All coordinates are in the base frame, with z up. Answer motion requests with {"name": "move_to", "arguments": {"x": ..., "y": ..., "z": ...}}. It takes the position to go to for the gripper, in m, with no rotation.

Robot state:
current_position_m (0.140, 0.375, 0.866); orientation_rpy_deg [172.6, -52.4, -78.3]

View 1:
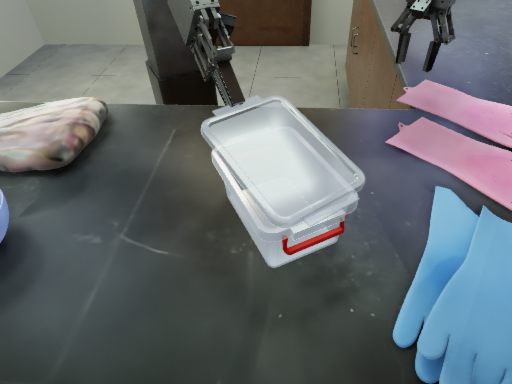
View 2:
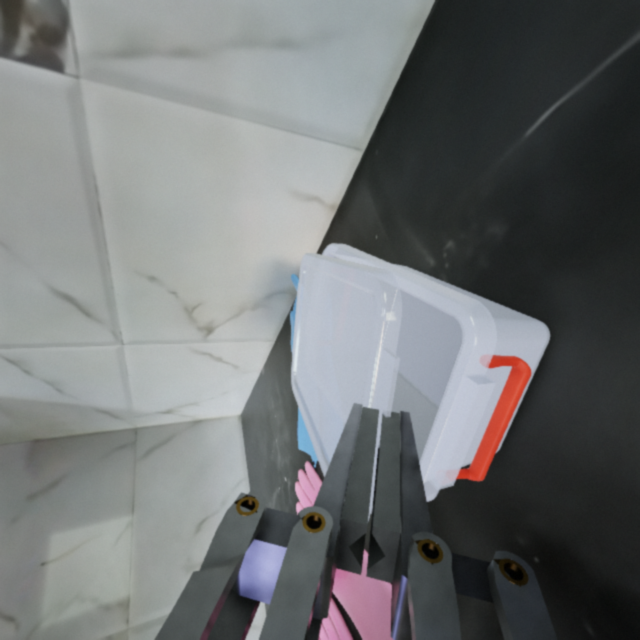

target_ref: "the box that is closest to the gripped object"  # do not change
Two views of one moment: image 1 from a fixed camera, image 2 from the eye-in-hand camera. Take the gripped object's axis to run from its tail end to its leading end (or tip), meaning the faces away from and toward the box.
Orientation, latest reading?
[172.6, -52.4, -78.3]
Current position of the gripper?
(0.140, 0.375, 0.866)
